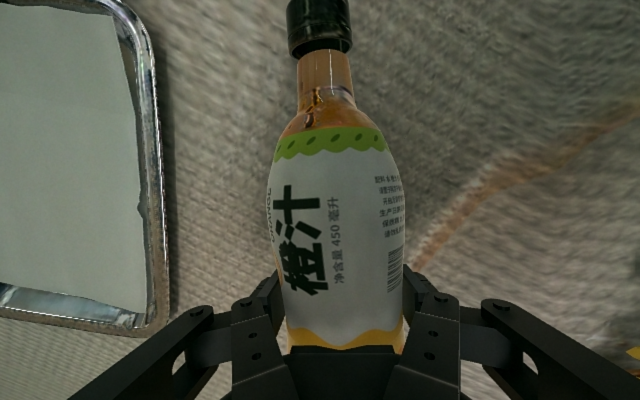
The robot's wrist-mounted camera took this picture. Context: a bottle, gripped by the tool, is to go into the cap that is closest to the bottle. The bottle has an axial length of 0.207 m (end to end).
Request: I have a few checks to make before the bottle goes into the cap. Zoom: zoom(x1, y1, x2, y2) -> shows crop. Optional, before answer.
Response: zoom(190, 0, 490, 300)
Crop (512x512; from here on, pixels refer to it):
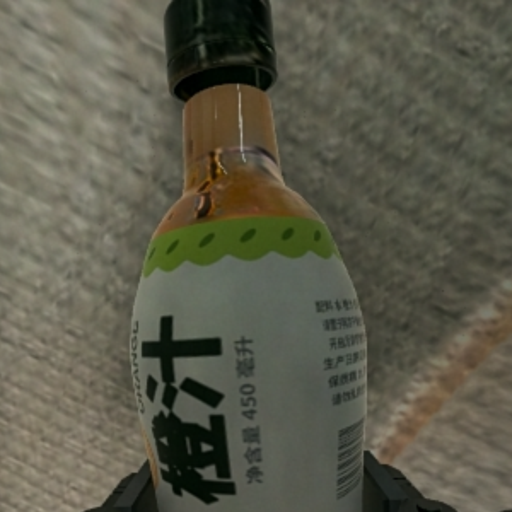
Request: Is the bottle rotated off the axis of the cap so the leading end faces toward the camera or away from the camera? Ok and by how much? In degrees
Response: 11.6° away
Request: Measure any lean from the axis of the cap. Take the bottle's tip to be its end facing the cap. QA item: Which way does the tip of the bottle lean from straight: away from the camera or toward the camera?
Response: The tip leans 11.6° away from the camera.
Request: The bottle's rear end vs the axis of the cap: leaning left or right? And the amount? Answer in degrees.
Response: 0.4° left
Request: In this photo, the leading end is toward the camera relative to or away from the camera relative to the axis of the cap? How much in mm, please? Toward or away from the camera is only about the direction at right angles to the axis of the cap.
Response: 1.8 mm away
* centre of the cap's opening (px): (223, 87)
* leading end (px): (226, 110)
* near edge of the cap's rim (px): (221, 66)
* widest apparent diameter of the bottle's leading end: 89 px
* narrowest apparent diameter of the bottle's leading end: 47 px
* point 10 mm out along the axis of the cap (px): (226, 125)
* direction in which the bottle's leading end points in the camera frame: [-0.09, -0.99, -0.06]
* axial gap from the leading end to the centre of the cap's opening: 5.6 mm
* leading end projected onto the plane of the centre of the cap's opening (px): (224, 89)
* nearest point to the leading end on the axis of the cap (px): (225, 109)
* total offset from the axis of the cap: 1.9 mm
